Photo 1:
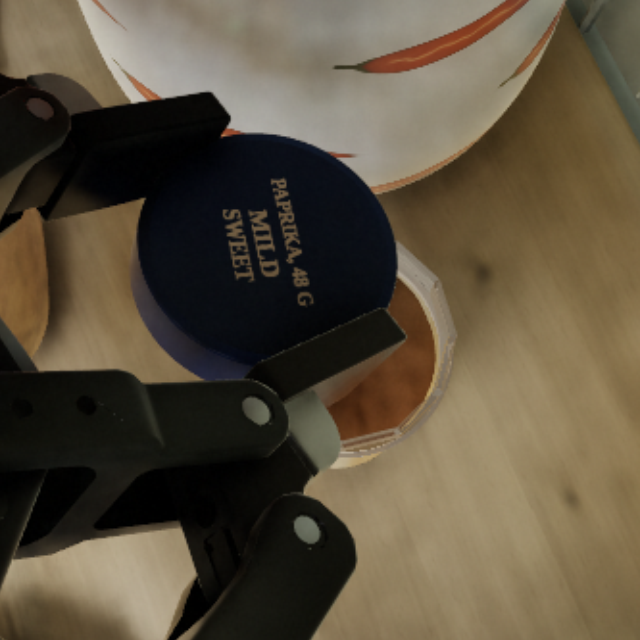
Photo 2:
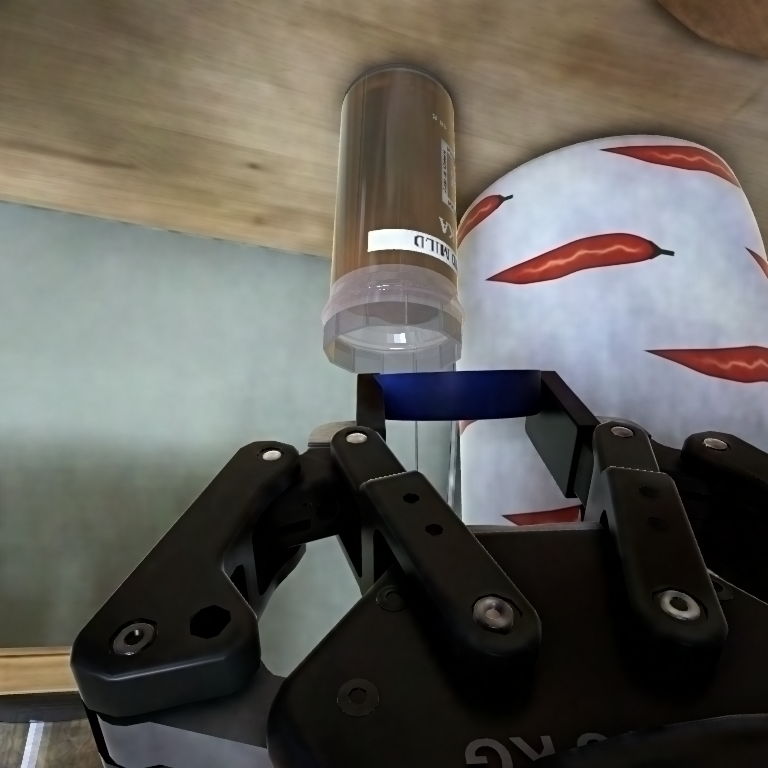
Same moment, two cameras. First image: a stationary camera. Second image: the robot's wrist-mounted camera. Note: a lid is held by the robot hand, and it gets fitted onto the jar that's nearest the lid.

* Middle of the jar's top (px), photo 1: (342, 334)
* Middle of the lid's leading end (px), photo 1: (255, 273)
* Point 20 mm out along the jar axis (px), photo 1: (343, 315)
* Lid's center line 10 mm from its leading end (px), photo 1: (265, 249)
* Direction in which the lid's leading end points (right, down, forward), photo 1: [-0.11, 0.46, 0.88]
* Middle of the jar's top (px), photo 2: (392, 353)
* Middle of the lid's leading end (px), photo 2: (454, 372)
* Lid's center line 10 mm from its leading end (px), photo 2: (455, 405)
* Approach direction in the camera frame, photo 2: [0.01, -0.94, 0.34]
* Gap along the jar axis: 8.7 mm
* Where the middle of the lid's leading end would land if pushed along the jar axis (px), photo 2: (453, 346)
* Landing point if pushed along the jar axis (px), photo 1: (258, 283)
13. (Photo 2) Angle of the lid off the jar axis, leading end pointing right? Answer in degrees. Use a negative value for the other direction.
-1
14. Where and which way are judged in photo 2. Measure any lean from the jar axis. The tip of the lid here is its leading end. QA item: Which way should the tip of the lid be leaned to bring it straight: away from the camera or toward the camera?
The tip should be leaned 20° away from the camera.
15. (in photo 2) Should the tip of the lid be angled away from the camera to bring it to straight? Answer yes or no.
yes
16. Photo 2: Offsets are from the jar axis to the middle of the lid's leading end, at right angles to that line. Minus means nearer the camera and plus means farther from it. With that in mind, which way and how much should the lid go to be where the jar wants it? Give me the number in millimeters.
+4.9 mm
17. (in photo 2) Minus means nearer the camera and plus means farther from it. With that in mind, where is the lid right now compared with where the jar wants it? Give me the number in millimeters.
-4.9 mm
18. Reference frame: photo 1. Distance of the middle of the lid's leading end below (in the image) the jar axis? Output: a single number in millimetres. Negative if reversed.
-11.0
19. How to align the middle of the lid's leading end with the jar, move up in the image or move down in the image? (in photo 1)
Down
